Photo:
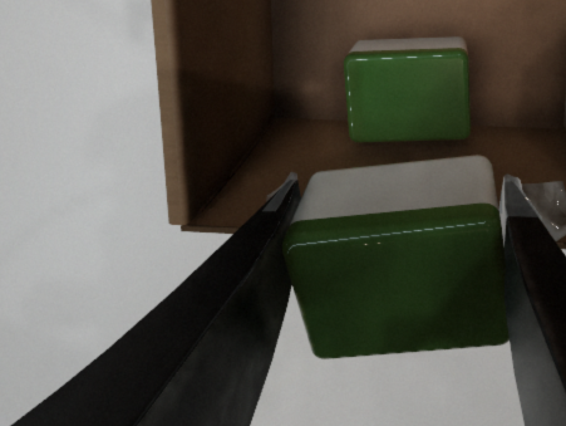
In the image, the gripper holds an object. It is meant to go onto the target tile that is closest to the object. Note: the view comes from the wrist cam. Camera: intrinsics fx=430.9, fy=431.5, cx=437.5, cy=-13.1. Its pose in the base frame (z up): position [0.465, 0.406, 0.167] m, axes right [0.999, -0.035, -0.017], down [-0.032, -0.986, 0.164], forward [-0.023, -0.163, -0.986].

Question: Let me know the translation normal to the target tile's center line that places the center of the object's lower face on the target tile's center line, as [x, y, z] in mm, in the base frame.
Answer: [-3.9, 10.2, 0.0]
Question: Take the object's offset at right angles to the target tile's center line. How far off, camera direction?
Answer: 9.3 mm too far from the camera.
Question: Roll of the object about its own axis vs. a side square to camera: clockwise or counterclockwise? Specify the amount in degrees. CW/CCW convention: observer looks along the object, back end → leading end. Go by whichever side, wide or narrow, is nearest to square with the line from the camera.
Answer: 14° counterclockwise
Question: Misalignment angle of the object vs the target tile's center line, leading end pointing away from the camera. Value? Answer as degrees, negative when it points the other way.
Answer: -6
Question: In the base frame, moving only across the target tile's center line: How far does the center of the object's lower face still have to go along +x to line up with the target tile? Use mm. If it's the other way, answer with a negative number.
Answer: -3.9
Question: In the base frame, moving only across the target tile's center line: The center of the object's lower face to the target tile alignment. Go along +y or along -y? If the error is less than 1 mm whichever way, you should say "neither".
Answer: +y
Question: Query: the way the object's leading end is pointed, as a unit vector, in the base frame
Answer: [0.00, 0.11, -0.99]
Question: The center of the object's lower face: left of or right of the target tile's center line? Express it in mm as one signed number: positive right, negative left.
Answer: 5.8
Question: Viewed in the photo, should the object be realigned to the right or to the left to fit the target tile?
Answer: Left
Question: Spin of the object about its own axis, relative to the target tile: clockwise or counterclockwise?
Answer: Counterclockwise
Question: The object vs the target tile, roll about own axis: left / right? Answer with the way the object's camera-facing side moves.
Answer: Left
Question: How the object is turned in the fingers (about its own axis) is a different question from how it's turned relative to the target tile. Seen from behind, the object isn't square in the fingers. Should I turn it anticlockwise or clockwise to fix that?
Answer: clockwise
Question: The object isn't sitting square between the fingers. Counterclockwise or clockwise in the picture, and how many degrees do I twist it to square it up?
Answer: Clockwise, 7°
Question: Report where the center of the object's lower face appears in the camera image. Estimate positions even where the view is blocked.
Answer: [408, 214]
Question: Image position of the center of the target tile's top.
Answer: [407, 99]
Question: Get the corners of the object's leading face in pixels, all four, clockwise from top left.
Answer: [310, 168], [488, 149], [501, 257], [336, 271]
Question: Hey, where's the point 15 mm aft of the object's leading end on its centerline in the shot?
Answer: [403, 268]
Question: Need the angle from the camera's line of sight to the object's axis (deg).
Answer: 44
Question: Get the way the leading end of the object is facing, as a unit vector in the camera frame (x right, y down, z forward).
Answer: [0.02, -0.28, 0.96]
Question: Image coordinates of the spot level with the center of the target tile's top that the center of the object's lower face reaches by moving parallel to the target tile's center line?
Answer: [419, 126]
